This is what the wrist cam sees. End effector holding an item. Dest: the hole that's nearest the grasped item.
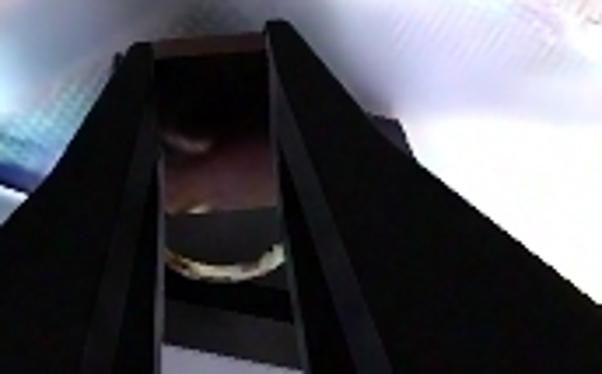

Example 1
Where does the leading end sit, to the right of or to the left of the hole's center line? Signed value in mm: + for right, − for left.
0.1

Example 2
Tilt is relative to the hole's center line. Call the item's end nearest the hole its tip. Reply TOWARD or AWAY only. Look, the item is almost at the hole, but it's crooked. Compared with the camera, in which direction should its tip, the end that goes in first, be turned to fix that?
TOWARD

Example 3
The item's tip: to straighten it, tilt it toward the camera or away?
Toward, by 15°.

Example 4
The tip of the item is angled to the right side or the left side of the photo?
It is angled to the right side.

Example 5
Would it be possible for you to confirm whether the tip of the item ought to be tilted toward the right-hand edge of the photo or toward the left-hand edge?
It ought to be tilted toward the left-hand edge.

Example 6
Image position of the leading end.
[227, 279]

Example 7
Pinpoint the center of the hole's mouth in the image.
[221, 293]

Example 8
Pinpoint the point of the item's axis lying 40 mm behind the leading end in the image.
[212, 84]

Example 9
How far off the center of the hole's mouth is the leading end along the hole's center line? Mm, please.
3.0 mm

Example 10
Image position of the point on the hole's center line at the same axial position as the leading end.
[227, 278]

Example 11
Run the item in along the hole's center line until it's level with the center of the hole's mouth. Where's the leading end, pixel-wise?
[222, 293]

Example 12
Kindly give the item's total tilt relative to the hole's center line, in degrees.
22 degrees
